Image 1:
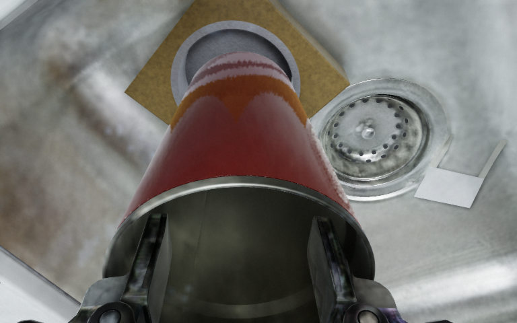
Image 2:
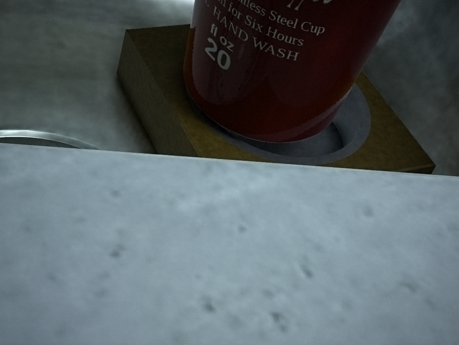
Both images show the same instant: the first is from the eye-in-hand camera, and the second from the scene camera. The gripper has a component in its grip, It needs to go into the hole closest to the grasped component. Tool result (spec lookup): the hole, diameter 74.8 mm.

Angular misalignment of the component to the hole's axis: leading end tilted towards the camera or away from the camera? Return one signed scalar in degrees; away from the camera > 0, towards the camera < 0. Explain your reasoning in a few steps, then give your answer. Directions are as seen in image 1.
If it were straight, the component would be seen about 27° from end-on
It's seen about 25° from end-on
Its back end leans 27 - 25 = 2° towards the camera, so its leading end points away from the camera
So: 2
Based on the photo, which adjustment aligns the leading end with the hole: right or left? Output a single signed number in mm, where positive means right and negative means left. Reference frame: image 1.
-5.9
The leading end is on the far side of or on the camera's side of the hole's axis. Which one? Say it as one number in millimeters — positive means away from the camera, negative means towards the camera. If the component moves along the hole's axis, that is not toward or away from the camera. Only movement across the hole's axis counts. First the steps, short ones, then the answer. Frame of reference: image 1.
Image 1: leading end at [241, 103], hole at [235, 88]
Image 2: leading end at [261, 84], hole at [279, 96]
Let g be the gap along the axis, d the offset away from image 1's camera, and s the offset to the right in image 1
s ≈ 5.9 mm
In image 1 it looks 8.7 mm out along the axis: 0.41 g + 0.91 d - 0.03 s = 8.7
In image 2 it looks 2.1 mm out along the axis: 0.79 g + 0.2 d - 0.58 s = 2.1
Solving: g = 5.1 mm, d = 7.5 mm
So: 7.5
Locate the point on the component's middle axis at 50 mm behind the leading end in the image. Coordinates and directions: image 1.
[241, 143]
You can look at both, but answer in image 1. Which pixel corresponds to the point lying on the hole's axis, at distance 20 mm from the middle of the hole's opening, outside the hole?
[232, 101]
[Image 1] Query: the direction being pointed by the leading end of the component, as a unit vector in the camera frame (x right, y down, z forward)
[-0.04, -0.56, 0.83]
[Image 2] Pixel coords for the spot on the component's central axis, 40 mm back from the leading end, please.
[286, 14]
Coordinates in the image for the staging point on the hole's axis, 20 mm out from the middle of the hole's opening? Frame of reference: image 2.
[292, 60]
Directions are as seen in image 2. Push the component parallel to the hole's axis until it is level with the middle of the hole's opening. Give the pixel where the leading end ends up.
[258, 93]
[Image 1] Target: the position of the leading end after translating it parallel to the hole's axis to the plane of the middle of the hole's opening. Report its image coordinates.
[241, 100]
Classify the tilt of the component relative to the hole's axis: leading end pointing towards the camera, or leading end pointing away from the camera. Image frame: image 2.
Away
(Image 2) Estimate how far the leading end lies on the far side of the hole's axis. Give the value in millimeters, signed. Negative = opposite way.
-2.9
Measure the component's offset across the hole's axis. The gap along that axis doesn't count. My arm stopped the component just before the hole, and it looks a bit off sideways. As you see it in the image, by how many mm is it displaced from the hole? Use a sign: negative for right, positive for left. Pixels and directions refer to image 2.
+9.1 mm
